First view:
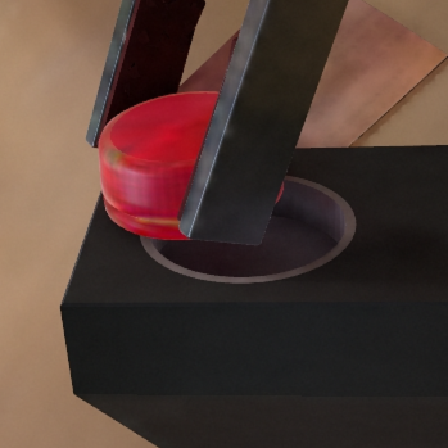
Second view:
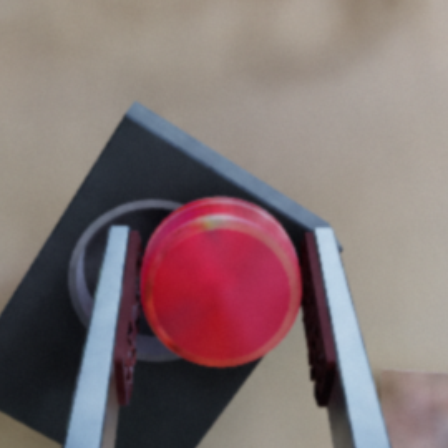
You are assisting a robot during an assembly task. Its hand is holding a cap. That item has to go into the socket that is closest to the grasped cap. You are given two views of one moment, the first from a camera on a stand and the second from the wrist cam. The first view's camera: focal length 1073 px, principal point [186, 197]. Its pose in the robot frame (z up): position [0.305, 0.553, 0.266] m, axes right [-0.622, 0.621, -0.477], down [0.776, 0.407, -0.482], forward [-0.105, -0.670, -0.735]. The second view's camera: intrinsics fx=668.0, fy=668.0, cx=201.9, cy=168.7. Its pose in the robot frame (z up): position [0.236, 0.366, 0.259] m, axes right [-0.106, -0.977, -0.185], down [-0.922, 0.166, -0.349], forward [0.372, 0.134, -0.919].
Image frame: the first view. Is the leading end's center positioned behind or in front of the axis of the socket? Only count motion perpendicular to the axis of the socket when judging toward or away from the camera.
behind
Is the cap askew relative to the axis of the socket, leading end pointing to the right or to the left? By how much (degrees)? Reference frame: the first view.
right, 3 degrees
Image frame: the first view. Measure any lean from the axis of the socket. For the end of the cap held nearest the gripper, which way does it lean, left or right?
left
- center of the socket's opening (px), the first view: [246, 223]
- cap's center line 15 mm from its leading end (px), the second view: [221, 292]
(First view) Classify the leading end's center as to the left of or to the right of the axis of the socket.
left
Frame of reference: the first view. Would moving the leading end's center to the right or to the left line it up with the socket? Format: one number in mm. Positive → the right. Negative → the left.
11
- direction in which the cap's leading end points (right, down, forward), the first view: [0.12, 0.86, 0.49]
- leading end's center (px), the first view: [193, 192]
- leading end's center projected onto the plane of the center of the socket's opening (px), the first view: [194, 196]
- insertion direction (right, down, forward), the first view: [0.07, 0.87, 0.48]
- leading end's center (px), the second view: [219, 271]
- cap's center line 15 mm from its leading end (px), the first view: [186, 134]
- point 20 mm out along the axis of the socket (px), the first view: [242, 140]
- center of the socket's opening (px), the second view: [155, 283]
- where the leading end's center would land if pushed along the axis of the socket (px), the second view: [219, 269]
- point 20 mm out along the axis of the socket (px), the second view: [148, 316]
